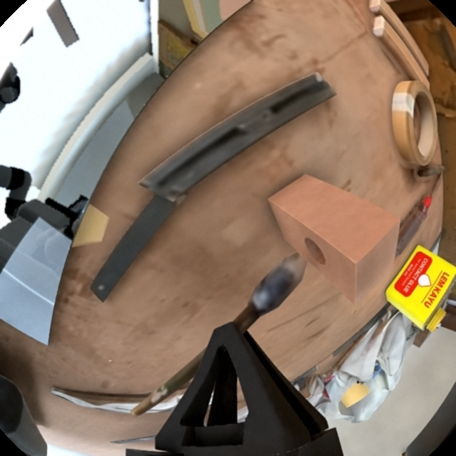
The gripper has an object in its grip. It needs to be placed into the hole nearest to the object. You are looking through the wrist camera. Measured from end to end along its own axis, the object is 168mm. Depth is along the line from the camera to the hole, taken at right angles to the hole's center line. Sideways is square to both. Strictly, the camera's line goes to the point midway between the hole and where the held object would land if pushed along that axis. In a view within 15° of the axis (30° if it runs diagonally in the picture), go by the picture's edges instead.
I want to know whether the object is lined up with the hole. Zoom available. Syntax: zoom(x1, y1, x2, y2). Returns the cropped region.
zoom(200, 200, 350, 350)
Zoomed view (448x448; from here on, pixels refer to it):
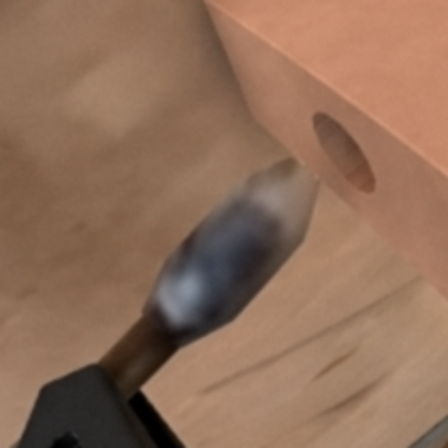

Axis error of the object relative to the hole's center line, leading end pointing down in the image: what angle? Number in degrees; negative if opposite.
-13

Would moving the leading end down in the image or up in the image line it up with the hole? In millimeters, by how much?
Down, 1.9 mm
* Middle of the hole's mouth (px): (343, 153)
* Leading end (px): (303, 171)
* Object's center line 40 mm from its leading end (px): (166, 325)
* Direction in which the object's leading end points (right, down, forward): [0.69, -0.72, 0.12]
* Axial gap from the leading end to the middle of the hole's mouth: 8.1 mm
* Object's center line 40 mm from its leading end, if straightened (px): (134, 289)
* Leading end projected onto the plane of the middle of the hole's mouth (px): (334, 148)
